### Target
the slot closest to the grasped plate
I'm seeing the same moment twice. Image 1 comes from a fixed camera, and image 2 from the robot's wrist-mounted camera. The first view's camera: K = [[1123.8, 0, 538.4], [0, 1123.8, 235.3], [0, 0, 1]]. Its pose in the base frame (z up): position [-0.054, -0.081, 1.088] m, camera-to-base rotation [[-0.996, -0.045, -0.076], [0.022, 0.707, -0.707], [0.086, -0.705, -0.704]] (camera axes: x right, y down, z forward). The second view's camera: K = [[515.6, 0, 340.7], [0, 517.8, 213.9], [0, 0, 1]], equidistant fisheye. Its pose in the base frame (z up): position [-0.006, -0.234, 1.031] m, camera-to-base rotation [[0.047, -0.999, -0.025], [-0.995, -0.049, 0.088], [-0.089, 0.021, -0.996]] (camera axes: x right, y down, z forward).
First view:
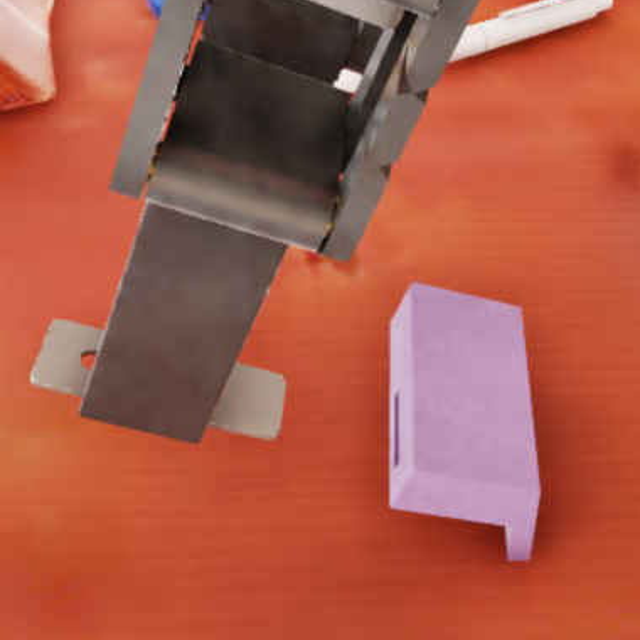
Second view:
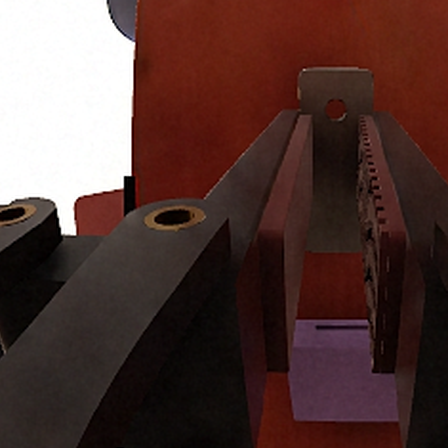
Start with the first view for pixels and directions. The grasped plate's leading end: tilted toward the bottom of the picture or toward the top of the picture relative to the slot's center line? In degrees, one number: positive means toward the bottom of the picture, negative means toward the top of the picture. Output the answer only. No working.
3

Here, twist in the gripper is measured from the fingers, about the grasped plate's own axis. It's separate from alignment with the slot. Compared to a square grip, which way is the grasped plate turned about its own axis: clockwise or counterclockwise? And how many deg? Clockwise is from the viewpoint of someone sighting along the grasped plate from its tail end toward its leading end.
2 deg counterclockwise

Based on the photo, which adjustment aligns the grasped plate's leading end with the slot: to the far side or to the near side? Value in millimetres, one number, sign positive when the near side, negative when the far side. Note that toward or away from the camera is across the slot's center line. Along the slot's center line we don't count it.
-3

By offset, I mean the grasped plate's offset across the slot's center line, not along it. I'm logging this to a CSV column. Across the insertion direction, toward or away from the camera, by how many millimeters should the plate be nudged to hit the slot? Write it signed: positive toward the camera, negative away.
-3
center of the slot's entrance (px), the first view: (396, 428)
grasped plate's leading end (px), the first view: (282, 408)
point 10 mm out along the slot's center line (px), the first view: (352, 420)
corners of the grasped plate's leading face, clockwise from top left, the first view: (287, 375), (279, 437), (277, 442), (285, 380)
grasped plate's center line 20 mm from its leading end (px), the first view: (185, 384)
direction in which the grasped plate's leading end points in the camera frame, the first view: [0.91, 0.28, 0.32]
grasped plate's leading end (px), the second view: (334, 252)
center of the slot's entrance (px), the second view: (347, 327)
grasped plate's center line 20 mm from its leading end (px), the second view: (335, 180)
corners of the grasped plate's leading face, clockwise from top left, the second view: (302, 250), (367, 250), (367, 252), (302, 253)
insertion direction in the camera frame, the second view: [0.05, 0.93, 0.35]
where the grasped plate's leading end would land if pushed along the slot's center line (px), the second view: (339, 332)
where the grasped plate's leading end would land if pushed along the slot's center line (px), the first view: (400, 429)
